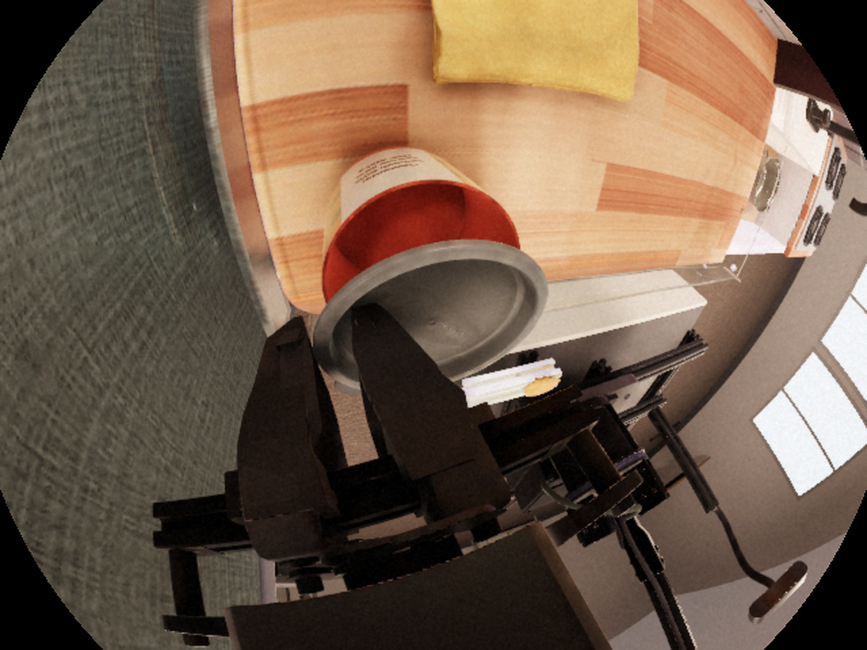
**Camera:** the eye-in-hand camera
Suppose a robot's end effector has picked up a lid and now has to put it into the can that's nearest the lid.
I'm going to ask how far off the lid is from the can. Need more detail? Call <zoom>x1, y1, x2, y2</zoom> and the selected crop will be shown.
<zoom>210, 100, 600, 490</zoom>
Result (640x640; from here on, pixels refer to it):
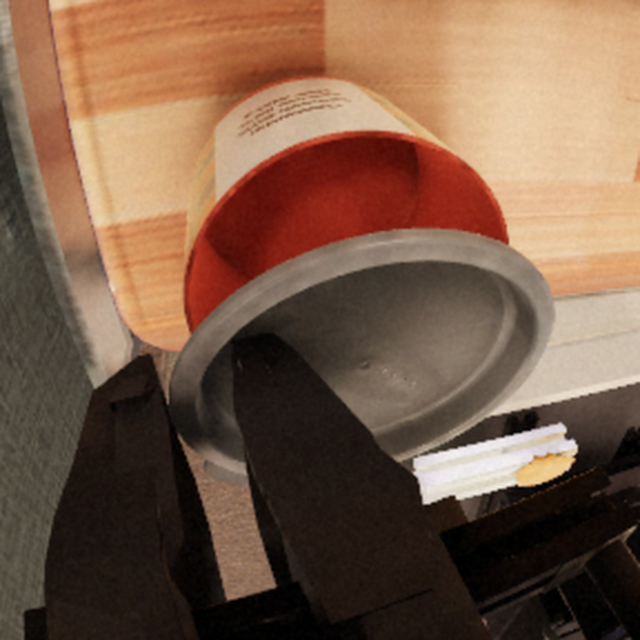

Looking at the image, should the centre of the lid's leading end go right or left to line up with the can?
right

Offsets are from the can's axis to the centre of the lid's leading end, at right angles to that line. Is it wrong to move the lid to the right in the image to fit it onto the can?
No

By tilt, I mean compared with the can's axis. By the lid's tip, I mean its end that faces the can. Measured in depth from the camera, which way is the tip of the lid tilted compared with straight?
Toward the camera

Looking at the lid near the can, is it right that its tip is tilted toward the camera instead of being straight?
Yes

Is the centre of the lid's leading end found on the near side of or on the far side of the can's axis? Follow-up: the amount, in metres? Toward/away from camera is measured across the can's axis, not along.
far side, 0.0035 m

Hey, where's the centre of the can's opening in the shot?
(356, 296)

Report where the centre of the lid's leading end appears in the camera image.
(363, 360)

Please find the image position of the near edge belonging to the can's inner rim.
(297, 150)

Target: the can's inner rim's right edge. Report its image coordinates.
(504, 237)

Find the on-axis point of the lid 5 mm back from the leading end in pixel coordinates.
(371, 383)

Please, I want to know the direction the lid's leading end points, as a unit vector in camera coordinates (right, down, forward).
[-0.27, -0.80, 0.54]

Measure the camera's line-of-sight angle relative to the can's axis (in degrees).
37°

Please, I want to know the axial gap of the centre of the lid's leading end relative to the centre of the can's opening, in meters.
0.0129 m

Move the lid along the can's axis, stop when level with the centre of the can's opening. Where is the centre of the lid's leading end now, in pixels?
(346, 316)
